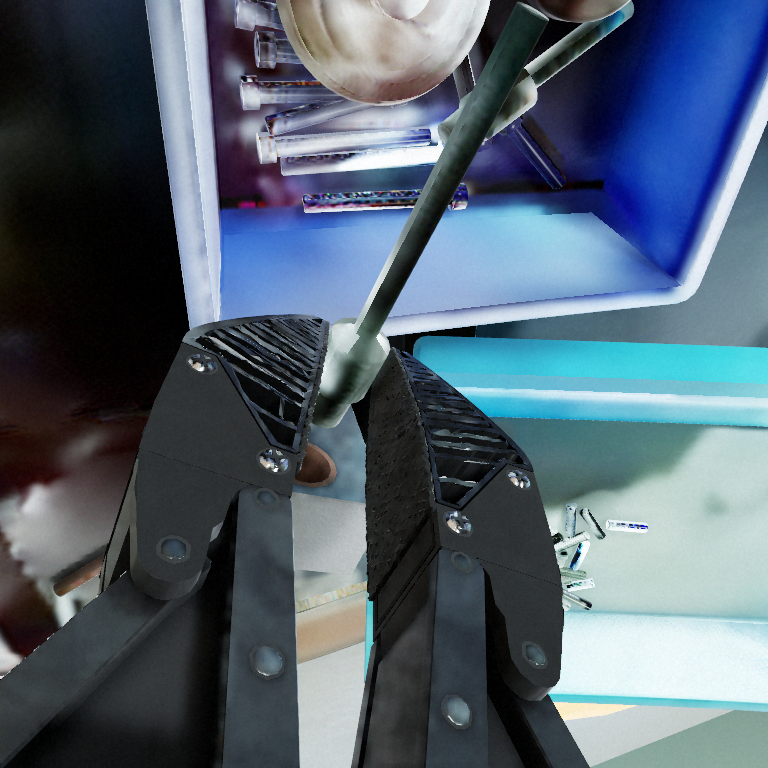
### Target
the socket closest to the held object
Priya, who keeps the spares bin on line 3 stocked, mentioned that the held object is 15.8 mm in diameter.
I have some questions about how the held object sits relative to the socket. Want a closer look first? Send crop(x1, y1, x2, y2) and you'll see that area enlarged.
crop(80, 190, 490, 600)
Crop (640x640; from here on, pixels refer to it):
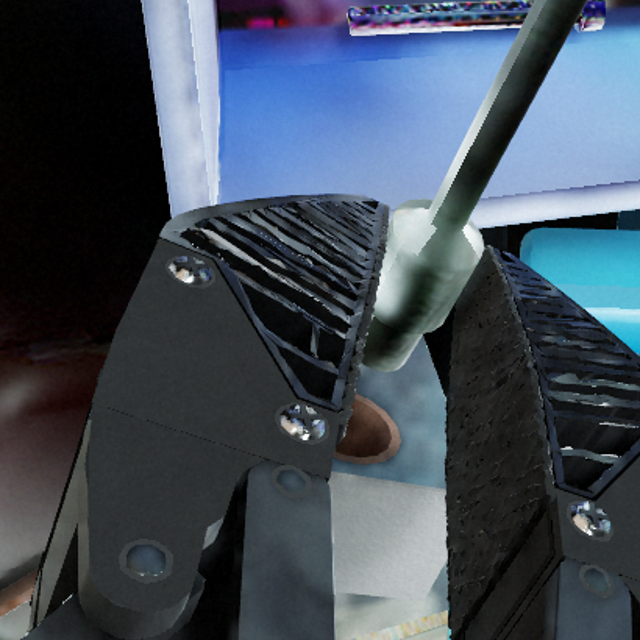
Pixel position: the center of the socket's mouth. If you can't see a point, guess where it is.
x=345, y=423
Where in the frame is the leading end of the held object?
x=378, y=347
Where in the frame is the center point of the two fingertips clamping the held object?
x=424, y=244
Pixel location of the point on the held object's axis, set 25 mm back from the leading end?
x=427, y=254
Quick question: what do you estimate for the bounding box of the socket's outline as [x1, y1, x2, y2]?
[298, 392, 390, 457]
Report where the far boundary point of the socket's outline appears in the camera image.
x=356, y=398
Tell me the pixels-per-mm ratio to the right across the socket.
5.1
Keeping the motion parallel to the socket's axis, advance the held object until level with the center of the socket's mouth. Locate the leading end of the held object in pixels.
x=340, y=432
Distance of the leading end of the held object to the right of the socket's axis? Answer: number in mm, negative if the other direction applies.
0
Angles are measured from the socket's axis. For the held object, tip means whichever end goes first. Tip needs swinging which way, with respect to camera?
Toward the camera.
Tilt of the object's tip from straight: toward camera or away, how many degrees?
Away, 16°
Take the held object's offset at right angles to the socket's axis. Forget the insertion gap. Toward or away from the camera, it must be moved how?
Away from the camera
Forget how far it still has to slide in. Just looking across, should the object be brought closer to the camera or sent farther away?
farther away
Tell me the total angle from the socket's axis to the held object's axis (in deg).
16
